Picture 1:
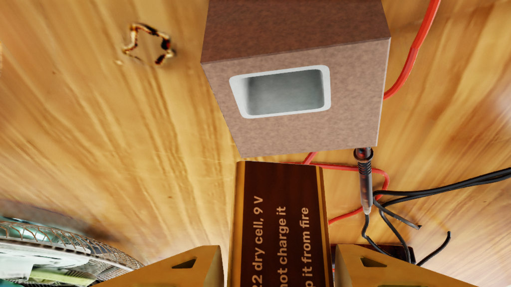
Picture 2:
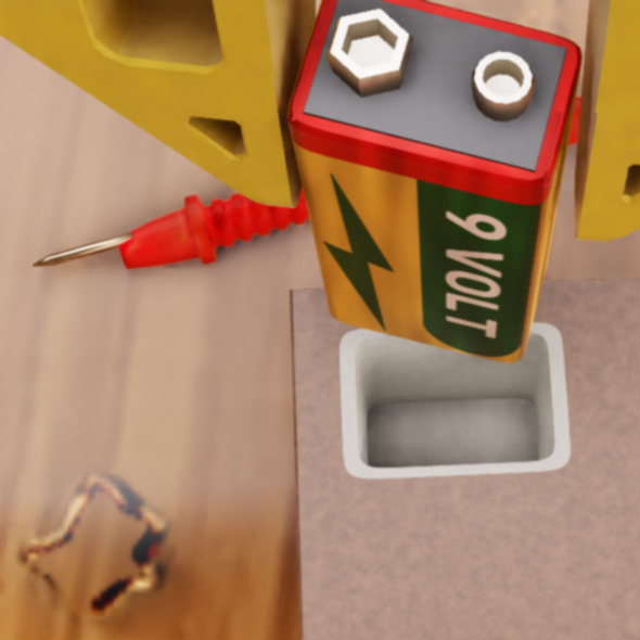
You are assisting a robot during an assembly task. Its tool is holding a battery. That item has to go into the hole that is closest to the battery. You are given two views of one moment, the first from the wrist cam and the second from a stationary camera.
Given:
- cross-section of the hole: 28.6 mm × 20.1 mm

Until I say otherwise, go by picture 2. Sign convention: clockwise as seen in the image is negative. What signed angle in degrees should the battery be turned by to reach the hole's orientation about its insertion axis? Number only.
17
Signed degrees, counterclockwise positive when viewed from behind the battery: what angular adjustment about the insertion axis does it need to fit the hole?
+17
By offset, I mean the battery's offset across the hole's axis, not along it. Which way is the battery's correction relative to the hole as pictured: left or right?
Right
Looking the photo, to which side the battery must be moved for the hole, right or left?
Right
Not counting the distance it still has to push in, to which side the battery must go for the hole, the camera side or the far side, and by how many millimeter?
To the camera side, 2.8 mm.
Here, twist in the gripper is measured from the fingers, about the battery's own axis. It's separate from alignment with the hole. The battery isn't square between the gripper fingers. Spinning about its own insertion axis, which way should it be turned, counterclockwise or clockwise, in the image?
counterclockwise
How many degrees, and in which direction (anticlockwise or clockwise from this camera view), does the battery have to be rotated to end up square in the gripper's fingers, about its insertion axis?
10°, anticlockwise
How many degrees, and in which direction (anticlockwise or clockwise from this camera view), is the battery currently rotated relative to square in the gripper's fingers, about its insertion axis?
10°, clockwise
